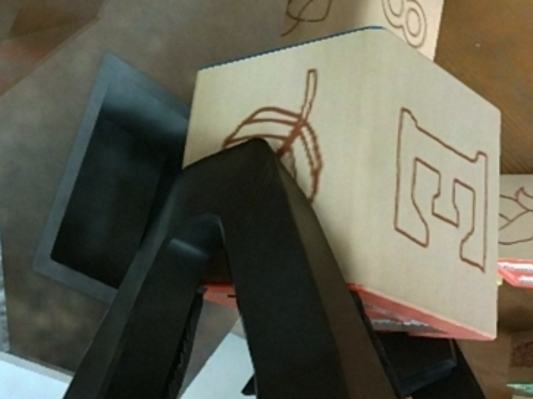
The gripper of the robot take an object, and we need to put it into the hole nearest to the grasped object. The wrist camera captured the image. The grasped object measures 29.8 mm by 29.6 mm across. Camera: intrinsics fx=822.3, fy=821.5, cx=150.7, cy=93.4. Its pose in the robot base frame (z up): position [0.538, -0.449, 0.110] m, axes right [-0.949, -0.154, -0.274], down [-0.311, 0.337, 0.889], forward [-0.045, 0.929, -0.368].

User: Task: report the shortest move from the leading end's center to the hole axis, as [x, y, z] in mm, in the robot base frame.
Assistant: [0.3, -0.2, -0.4]
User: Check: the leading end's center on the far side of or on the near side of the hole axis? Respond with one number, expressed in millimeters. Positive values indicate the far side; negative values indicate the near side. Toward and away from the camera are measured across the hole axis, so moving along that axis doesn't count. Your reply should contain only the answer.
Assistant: 0.2
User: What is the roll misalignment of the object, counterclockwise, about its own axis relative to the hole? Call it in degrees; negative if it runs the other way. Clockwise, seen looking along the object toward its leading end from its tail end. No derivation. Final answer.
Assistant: 6
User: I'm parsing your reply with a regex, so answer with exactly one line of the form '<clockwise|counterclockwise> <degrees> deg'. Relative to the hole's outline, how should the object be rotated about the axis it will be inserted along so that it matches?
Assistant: clockwise 6 deg
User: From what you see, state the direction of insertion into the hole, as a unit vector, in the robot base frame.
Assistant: [0.58, 0.82, 0.00]
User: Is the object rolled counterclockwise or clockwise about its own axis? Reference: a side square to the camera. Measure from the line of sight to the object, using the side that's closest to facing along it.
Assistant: Clockwise
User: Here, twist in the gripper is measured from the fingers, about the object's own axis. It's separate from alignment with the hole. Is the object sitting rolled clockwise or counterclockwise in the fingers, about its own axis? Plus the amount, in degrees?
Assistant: Counterclockwise, 14°
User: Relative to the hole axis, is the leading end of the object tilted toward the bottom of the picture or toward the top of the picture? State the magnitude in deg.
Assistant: Down, 3°
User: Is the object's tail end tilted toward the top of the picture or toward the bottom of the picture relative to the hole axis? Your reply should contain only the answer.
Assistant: Up
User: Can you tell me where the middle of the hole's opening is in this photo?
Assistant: (152, 199)
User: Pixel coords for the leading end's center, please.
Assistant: (249, 202)
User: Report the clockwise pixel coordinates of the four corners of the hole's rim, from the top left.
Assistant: (113, 70), (235, 152), (189, 322), (48, 258)
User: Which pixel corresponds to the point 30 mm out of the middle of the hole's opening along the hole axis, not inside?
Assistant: (304, 199)
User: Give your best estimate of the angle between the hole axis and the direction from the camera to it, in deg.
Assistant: 42°
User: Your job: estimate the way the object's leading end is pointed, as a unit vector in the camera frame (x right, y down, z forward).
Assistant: [-0.67, 0.16, 0.73]
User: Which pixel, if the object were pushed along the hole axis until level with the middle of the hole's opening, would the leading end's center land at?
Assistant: (153, 202)
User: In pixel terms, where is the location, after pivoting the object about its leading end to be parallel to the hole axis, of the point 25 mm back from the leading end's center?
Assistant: (407, 202)
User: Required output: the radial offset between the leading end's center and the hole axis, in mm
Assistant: 0.5 mm
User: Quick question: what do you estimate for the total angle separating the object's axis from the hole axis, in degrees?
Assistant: 3°
